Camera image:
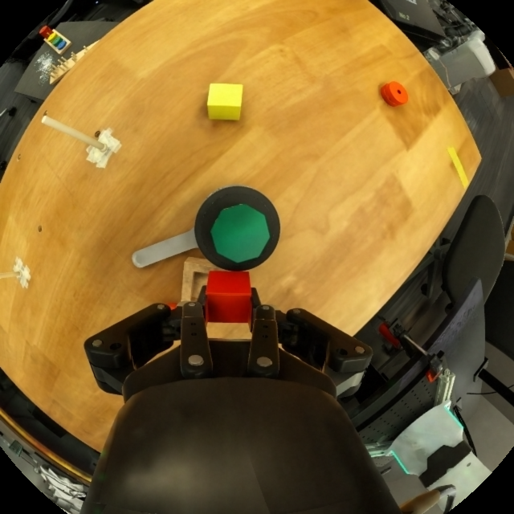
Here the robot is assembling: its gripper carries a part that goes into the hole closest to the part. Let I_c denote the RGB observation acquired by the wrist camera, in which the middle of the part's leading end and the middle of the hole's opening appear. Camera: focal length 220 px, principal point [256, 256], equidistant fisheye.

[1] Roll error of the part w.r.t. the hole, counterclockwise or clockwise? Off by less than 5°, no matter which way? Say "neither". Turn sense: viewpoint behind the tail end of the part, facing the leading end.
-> counterclockwise
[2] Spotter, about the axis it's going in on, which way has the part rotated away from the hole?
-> Counterclockwise
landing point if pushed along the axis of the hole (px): [229, 271]
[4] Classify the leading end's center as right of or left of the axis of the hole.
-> right
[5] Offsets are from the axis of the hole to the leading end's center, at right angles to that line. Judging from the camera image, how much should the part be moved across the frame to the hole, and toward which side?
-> 17.6 mm toward the left
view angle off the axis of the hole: 22°
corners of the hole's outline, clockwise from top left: [193, 271], [230, 276], [225, 306], [190, 300]
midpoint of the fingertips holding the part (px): [228, 298]
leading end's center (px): [229, 284]
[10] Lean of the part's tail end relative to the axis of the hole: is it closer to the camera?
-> no
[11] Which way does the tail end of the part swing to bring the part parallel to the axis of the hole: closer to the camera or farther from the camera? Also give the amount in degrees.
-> closer, 13°
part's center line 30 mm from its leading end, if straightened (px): [228, 299]
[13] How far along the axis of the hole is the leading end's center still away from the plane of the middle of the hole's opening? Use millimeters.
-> Hard to tell at this size: about 21 to 45 mm. A closer look would settle it.
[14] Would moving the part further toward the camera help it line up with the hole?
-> No
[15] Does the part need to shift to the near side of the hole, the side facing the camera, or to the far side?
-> far
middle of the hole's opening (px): [209, 289]
